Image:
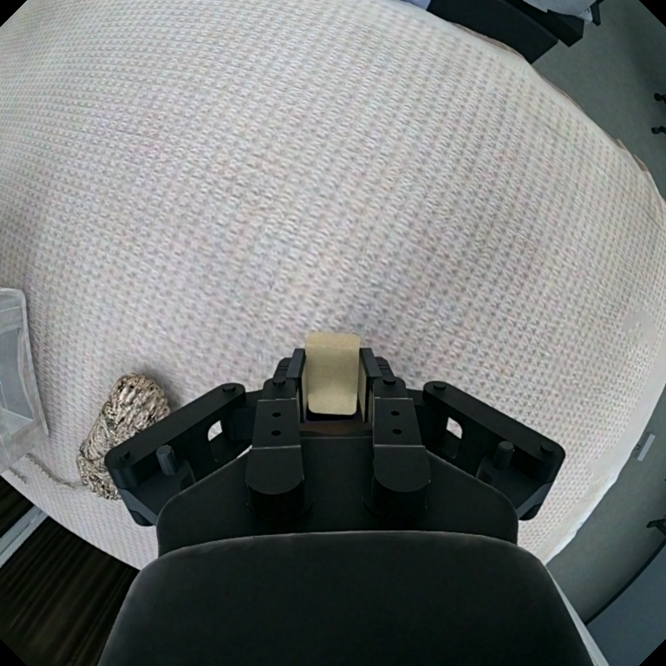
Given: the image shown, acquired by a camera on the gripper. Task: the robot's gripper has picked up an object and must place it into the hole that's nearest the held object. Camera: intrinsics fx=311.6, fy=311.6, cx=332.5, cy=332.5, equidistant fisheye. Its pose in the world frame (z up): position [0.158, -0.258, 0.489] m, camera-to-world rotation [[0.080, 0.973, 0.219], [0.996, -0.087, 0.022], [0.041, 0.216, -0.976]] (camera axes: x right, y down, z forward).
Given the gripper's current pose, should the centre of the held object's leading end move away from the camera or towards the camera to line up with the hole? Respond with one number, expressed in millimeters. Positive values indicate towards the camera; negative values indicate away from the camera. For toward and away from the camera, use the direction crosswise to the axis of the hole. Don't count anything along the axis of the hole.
0
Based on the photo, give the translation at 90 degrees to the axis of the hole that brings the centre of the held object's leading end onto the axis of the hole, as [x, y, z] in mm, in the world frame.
[-0.1, -1.7, 0.0]
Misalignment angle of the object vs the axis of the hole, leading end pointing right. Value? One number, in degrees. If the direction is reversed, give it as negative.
0
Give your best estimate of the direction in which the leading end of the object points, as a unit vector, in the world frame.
[0.96, -0.06, -0.28]
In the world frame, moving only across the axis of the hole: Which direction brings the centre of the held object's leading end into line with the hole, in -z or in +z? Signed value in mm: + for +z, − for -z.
0
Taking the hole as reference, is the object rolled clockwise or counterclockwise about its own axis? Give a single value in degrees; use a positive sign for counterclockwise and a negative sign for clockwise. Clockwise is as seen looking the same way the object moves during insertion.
-8
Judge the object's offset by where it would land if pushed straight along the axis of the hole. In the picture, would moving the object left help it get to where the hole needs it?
Yes
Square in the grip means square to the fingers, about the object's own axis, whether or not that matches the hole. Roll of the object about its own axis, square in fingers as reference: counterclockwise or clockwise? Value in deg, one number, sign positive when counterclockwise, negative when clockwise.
-7
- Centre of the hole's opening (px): (329, 408)
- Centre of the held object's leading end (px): (332, 405)
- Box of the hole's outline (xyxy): [304, 397, 355, 421]
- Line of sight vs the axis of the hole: 45 deg
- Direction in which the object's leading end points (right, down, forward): [0.00, 0.87, 0.49]
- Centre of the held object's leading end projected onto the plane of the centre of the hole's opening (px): (333, 408)
